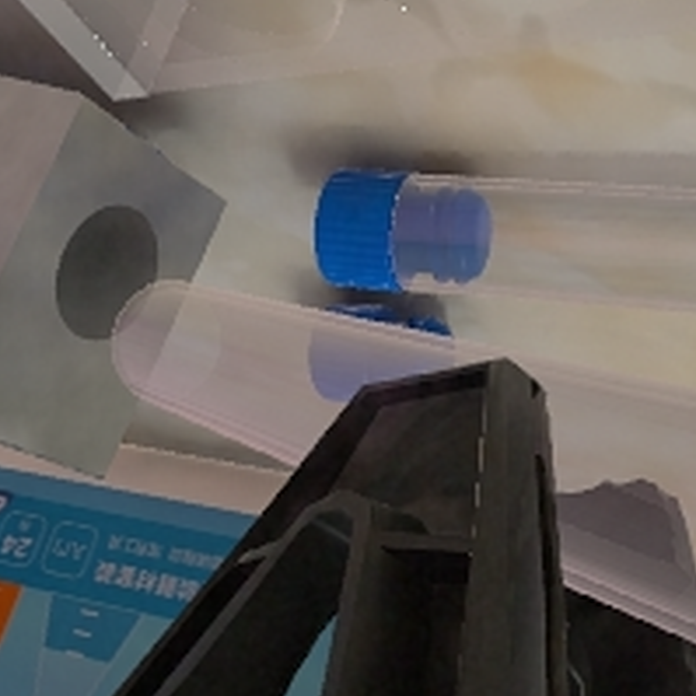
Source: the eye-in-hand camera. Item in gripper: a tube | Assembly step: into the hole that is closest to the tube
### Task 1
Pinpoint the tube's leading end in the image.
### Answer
(170, 342)
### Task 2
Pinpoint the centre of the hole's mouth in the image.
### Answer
(109, 273)
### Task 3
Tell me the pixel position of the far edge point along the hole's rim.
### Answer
(152, 289)
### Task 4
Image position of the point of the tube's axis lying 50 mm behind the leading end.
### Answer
(382, 410)
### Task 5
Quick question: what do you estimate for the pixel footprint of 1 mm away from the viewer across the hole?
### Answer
5.7
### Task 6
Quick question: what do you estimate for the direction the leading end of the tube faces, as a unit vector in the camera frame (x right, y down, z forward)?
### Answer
[-0.47, -0.03, 0.88]
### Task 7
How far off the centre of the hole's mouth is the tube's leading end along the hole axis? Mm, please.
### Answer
6.9 mm
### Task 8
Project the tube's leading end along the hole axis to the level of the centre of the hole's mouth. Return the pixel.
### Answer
(131, 327)
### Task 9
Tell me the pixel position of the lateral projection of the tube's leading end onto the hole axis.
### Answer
(149, 286)
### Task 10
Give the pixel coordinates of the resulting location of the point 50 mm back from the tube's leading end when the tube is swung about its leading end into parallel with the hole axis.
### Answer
(536, 476)
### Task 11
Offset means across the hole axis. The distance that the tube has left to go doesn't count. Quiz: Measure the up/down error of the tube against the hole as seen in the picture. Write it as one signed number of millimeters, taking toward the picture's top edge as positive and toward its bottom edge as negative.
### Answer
-5.4 mm
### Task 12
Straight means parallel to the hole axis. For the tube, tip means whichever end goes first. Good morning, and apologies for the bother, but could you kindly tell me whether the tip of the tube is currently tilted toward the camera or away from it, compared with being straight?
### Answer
Away
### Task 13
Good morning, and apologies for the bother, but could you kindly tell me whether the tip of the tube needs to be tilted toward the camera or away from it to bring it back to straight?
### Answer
Toward
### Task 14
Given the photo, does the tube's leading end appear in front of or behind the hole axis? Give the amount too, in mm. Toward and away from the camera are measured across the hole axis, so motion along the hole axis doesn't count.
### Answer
Behind, 7.1 mm
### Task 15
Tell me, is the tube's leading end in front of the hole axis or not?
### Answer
No
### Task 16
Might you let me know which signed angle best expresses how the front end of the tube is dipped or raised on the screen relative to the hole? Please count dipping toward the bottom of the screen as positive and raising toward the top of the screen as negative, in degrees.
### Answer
+1.5°
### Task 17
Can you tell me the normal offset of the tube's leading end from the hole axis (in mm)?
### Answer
8.9 mm
